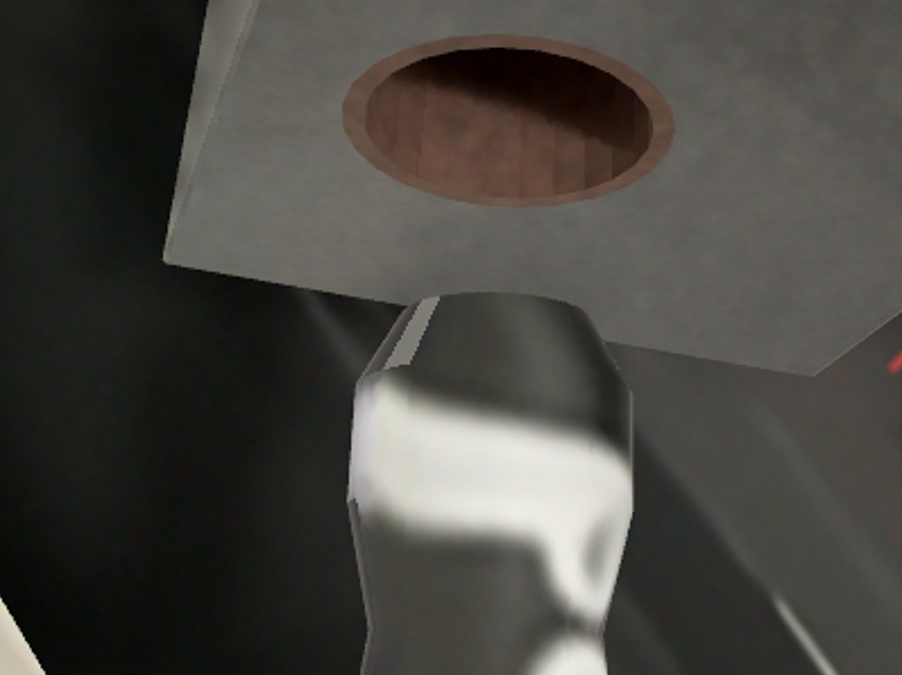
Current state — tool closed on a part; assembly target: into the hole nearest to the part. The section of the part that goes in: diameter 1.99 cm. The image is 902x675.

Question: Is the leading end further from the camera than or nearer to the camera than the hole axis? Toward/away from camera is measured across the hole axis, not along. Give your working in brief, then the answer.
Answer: Leading end at (497, 319), hole at (508, 128)
Gap along the axis ≈ 15.1 mm
Pushed straight in, it lands at (506, 143)
Its miss has a component of 14.7 px further from the camera
Scale that way ≈ 6.58 px/mm
Offset = 14.7 / 6.58 = 2.2 mm
Final answer: Further
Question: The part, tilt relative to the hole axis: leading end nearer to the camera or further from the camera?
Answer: Nearer
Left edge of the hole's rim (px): (363, 120)
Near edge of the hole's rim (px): (513, 47)
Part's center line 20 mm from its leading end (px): (487, 600)
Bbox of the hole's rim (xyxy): [364, 47, 653, 198]
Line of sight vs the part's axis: 74°
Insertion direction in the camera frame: [0.02, -0.86, 0.50]
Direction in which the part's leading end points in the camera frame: [0.01, -0.93, 0.37]
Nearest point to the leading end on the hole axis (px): (498, 306)
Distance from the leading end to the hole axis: 2.2 mm
